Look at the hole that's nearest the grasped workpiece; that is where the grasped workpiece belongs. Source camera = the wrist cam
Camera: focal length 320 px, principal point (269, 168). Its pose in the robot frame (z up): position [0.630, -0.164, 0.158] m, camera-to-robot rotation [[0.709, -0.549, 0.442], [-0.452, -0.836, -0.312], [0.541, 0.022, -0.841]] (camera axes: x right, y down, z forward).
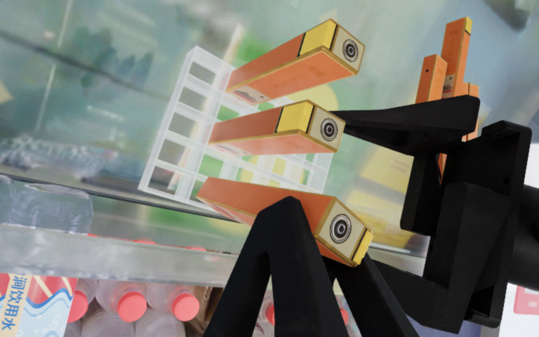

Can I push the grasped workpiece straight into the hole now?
Not yet. Twist the grasped workpiece 16° counterclockwise, as seen from its rear end. Then push it straight in.
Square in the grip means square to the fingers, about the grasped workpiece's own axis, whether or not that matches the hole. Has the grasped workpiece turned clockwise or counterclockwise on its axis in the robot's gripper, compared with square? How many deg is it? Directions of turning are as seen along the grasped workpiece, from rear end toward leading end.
Clockwise, 12°
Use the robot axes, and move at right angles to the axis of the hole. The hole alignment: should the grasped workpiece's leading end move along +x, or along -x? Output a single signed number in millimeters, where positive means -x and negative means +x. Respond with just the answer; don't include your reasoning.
0
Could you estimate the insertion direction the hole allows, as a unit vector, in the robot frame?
[0.00, 0.00, -1.00]
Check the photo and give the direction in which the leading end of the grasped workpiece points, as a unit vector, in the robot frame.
[0.02, 0.01, -1.00]
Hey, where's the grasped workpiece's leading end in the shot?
(216, 196)
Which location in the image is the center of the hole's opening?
(210, 194)
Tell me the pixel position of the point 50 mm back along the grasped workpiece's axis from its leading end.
(276, 213)
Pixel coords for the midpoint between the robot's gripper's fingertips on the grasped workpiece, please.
(303, 214)
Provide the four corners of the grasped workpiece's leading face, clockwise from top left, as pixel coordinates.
(208, 175), (236, 196), (223, 216), (194, 196)
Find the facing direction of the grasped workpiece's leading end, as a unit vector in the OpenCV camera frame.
[-0.53, -0.04, 0.84]
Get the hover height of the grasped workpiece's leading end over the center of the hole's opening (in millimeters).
7 mm
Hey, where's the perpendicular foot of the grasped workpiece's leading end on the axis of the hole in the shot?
(216, 195)
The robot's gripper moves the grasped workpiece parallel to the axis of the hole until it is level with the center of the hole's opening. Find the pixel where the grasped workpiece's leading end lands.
(210, 195)
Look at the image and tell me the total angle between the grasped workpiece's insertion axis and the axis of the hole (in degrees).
1°
